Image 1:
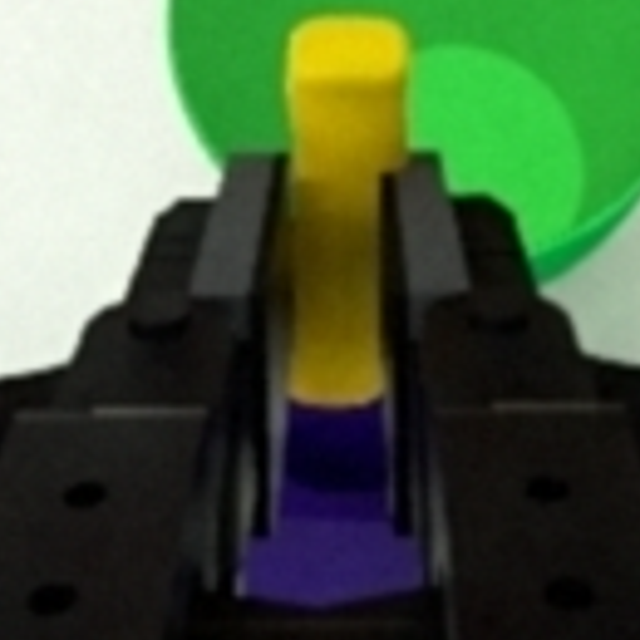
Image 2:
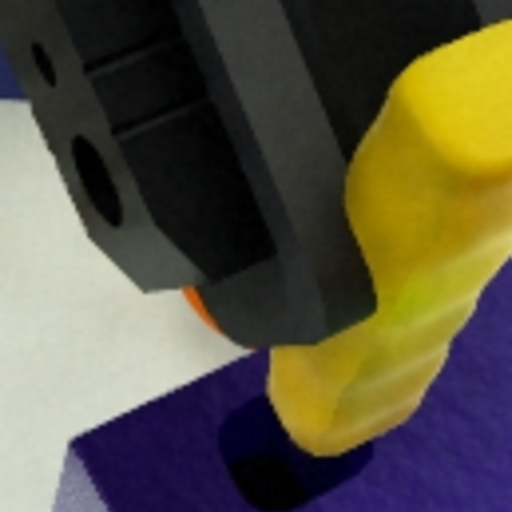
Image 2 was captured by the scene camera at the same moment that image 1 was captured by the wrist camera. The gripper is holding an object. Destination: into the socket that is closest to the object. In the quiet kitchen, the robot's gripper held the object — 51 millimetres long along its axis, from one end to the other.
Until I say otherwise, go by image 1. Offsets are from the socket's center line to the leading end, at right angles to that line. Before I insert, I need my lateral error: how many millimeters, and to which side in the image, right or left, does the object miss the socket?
2 mm, left
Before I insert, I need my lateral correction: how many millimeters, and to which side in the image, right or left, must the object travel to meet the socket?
2 mm, right
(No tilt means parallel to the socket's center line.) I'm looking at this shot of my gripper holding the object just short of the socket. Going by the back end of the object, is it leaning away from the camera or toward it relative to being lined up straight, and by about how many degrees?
Toward the camera, 5°
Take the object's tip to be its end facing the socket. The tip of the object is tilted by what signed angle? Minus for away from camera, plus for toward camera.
-5°
